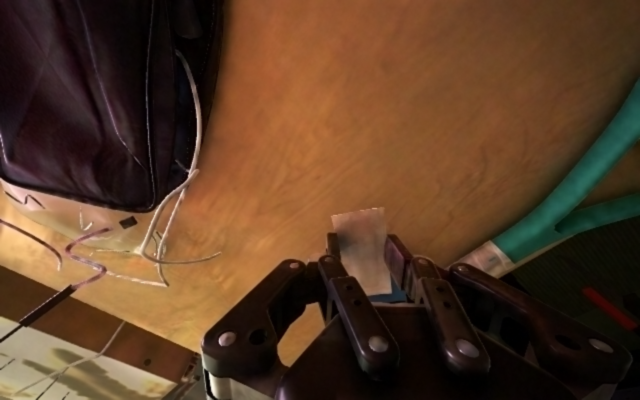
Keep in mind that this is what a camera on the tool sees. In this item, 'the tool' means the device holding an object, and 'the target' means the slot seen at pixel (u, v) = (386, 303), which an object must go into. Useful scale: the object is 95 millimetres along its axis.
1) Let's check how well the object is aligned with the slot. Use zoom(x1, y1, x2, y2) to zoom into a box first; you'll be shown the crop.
zoom(300, 200, 470, 370)
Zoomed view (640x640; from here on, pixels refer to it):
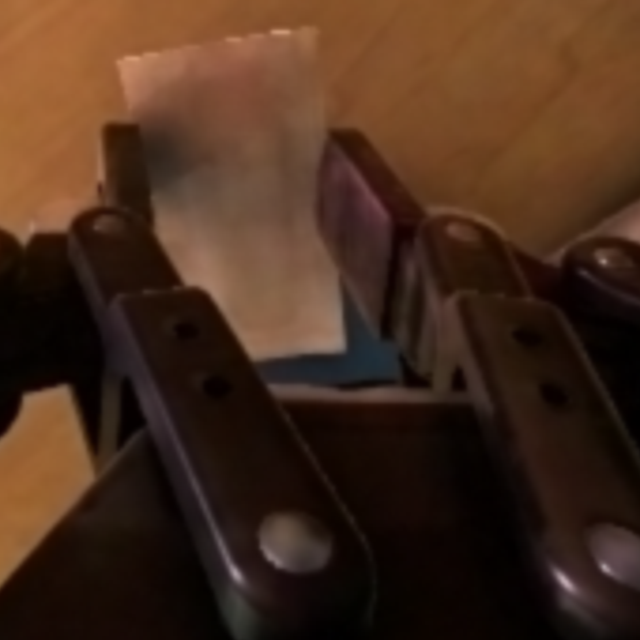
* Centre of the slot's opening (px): (325, 391)
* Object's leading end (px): (269, 358)
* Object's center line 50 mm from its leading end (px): (244, 216)
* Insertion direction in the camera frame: [0.28, 0.86, 0.43]
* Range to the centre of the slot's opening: 23.6 cm
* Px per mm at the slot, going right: 4.2
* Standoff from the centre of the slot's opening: 14.2 mm
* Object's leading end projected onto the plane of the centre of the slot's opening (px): (279, 398)
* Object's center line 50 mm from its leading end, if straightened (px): (227, 200)

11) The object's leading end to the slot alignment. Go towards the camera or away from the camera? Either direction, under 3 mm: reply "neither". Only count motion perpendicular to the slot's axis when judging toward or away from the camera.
neither

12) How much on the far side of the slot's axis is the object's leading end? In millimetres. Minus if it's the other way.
0.3

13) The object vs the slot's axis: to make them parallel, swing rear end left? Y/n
Yes

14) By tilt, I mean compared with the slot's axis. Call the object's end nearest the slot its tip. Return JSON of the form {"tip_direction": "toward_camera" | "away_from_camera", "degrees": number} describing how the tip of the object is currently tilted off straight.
{"tip_direction": "away_from_camera", "degrees": 6}

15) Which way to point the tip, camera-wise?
Toward the camera.

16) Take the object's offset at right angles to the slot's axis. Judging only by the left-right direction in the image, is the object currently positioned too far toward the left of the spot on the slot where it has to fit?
Yes

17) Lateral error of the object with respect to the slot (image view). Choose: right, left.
Left
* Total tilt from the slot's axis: 7°
